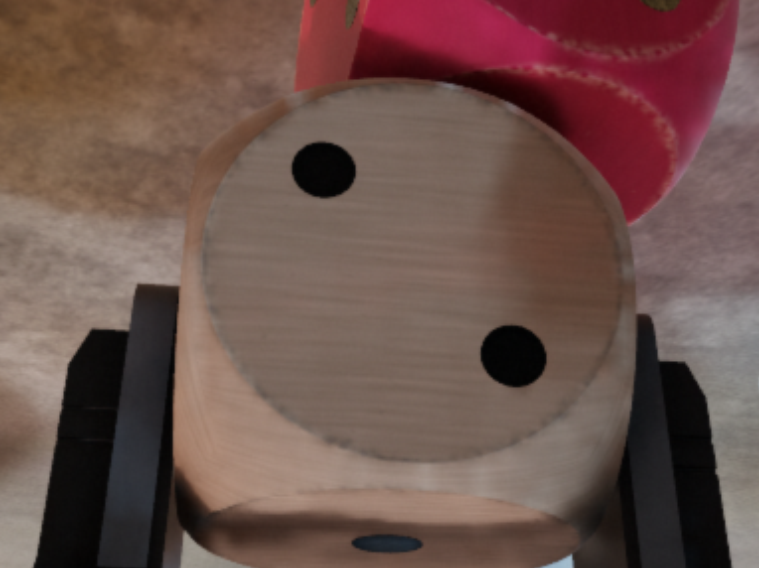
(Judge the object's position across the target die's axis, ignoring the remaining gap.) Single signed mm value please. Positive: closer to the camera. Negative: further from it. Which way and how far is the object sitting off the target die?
1.4

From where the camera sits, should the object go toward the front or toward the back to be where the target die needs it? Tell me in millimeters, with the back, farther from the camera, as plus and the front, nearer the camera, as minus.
+1.4 mm

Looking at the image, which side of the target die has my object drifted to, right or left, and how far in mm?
Left, 14.6 mm

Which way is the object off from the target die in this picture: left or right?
left

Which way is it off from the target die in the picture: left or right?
Left

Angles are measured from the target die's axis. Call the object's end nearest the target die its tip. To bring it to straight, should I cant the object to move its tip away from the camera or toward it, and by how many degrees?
Tip away from the camera, 1.6°
